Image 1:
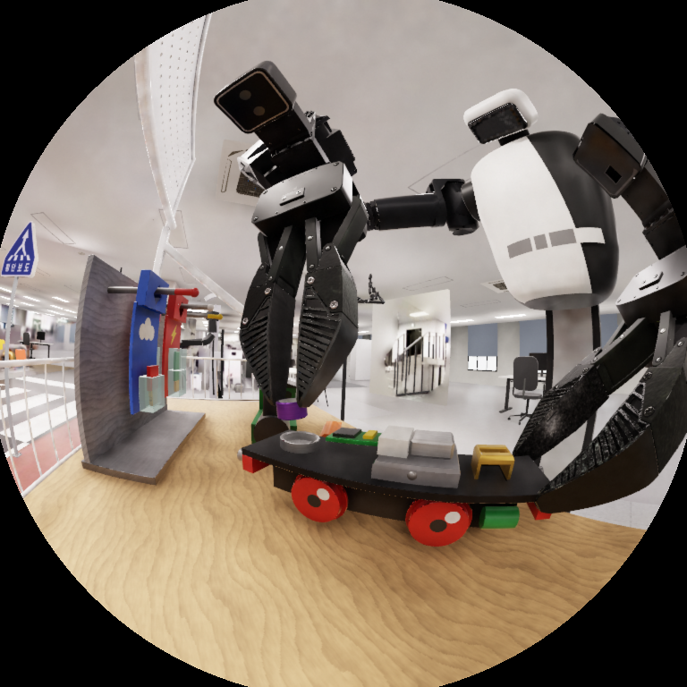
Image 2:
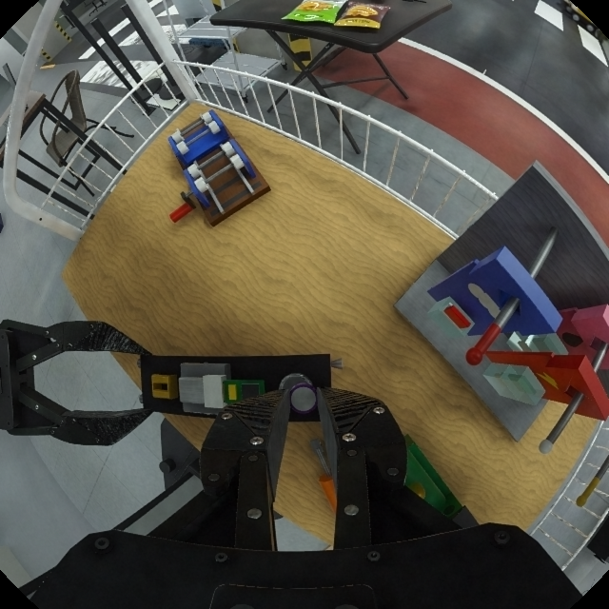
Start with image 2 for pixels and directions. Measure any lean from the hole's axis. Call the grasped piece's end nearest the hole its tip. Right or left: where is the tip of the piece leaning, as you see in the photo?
left

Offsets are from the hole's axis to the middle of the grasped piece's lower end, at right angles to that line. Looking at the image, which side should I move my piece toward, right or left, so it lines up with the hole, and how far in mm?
Left, 6.7 mm

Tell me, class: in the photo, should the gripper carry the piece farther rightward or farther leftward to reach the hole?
It should carry it farther leftward.

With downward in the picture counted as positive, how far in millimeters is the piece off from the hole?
+1.9 mm

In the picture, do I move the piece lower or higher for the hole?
Move it higher in the picture.
